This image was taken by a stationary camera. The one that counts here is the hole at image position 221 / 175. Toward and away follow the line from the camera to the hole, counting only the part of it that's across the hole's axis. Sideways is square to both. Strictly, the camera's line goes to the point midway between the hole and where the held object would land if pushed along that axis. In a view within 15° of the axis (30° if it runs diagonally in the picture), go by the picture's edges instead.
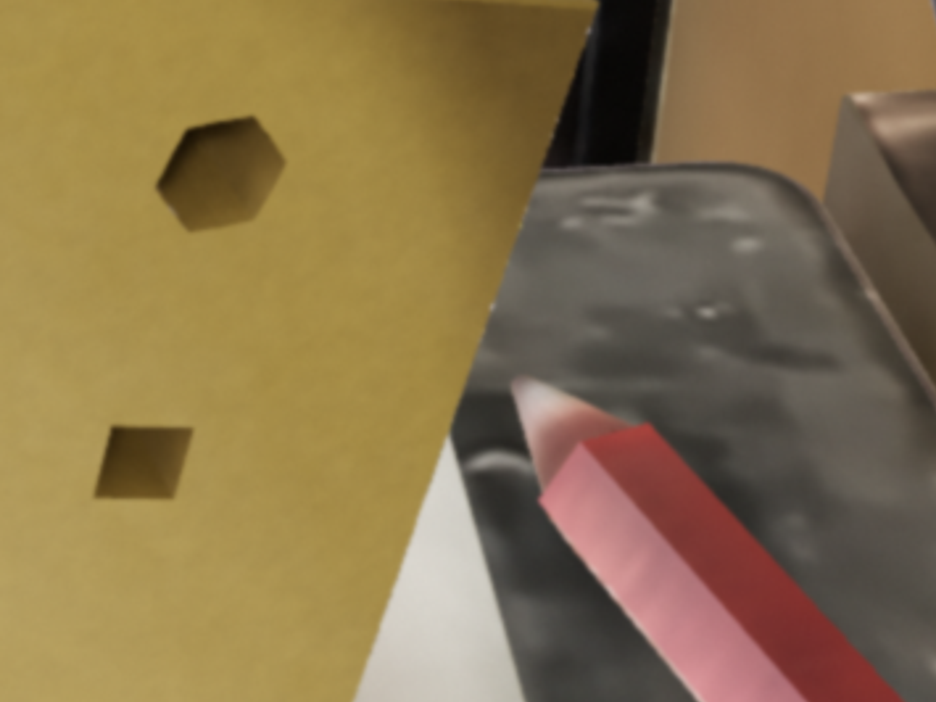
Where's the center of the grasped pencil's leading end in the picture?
(515,377)
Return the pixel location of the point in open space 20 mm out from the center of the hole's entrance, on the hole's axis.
(331,332)
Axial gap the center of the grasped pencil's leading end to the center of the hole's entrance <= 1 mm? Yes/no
no
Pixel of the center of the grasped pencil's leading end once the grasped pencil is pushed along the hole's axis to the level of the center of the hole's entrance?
(370,196)
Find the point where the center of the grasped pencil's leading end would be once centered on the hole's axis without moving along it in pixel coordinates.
(349,357)
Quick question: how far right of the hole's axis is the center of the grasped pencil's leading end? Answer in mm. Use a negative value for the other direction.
+7.0
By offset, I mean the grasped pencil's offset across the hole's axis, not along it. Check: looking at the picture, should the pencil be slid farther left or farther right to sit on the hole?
Farther left
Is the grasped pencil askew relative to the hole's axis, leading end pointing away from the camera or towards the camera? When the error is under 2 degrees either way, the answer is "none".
towards
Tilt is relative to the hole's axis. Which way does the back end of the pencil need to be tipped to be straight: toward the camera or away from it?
The back end needs to be tipped toward the camera.
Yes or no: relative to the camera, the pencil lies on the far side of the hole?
Yes
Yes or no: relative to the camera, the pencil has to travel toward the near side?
Yes
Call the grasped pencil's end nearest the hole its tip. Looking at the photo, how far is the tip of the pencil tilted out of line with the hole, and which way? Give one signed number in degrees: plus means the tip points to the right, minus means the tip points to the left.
-2°
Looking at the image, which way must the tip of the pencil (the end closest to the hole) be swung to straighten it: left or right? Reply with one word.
right
